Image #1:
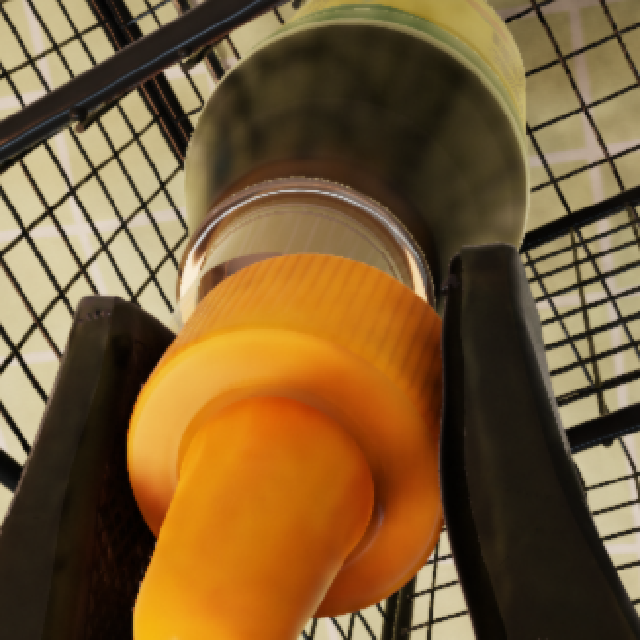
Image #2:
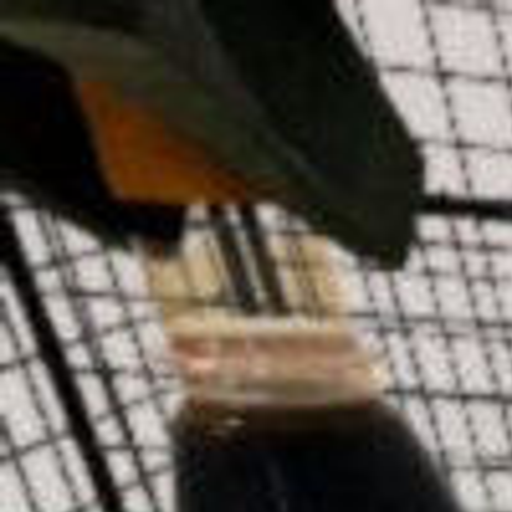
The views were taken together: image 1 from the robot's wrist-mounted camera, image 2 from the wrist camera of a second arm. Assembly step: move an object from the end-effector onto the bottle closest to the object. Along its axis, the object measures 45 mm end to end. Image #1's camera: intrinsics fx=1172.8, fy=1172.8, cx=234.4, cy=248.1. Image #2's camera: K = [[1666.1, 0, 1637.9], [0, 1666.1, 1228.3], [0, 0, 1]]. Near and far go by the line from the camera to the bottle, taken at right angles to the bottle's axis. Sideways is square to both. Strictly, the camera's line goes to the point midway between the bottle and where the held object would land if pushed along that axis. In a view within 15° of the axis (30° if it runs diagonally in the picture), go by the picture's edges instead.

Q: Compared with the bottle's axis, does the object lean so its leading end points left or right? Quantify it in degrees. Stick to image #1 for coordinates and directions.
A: Right, 3.0°
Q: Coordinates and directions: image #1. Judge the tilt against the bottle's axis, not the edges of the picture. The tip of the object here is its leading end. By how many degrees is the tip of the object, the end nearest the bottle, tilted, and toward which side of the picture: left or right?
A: 3.0° to the right
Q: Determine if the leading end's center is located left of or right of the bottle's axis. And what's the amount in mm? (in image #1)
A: Right, 5.5 mm
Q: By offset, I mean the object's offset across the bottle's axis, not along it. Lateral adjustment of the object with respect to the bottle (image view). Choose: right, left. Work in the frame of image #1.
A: Left
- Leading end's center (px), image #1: (320, 394)
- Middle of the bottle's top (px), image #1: (298, 314)
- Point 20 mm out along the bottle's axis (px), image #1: (266, 385)
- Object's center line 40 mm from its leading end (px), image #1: (210, 629)
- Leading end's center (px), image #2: (238, 196)
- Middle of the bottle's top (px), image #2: (262, 331)
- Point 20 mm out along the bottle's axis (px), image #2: (213, 190)
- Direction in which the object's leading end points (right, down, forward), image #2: [-0.05, 0.82, 0.57]
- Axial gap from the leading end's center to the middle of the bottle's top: 19.9 mm
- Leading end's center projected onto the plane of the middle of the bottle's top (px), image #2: (286, 336)
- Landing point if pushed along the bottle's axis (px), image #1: (345, 321)
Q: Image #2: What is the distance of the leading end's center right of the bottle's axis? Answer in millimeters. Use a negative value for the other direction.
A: 3.0
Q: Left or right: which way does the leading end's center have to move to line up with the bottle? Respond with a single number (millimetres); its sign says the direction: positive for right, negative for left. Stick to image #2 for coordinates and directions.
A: -3.0
